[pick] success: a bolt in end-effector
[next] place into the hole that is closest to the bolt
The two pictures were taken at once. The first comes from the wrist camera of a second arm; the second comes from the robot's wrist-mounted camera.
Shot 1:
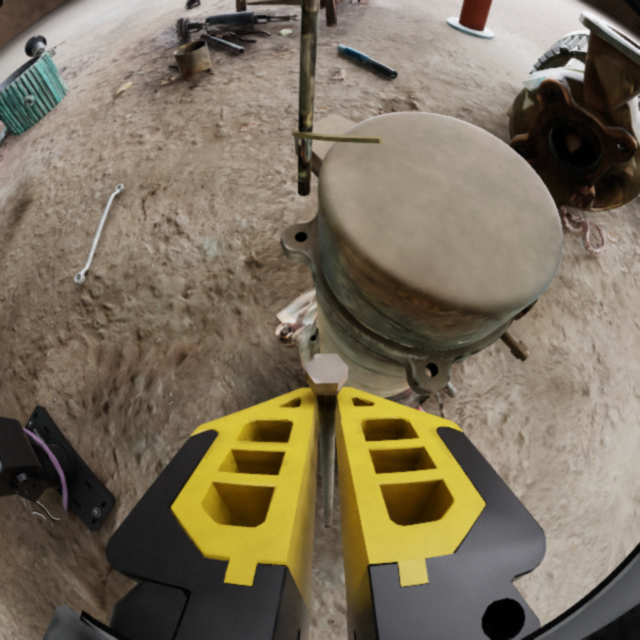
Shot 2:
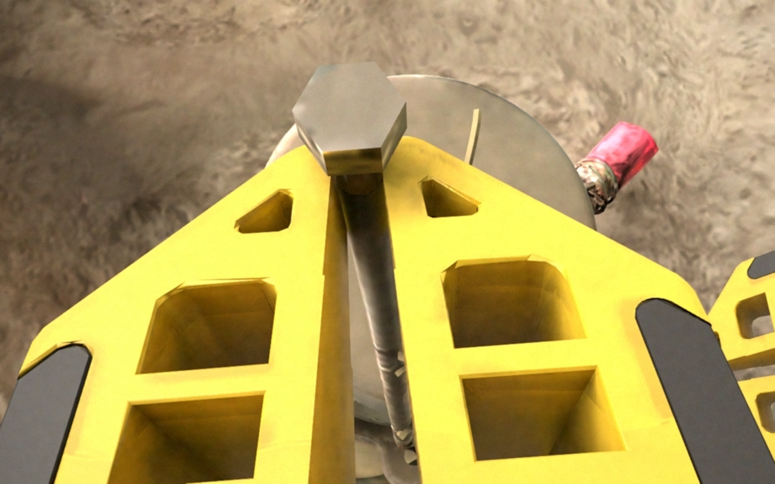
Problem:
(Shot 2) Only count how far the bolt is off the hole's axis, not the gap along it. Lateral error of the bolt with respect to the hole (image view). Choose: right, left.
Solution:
Left
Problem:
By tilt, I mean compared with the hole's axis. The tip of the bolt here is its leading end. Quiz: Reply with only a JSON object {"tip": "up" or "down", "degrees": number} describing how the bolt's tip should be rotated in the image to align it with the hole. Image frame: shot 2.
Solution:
{"tip": "up", "degrees": 3}
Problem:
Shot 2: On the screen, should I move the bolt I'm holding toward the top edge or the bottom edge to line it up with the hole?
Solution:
bottom
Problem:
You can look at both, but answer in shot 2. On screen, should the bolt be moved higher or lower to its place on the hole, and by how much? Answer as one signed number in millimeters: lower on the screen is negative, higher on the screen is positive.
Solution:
-2 mm
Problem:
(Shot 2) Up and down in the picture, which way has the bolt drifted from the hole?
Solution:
Up
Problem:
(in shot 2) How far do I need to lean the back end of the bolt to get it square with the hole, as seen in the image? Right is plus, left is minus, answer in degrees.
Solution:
11°
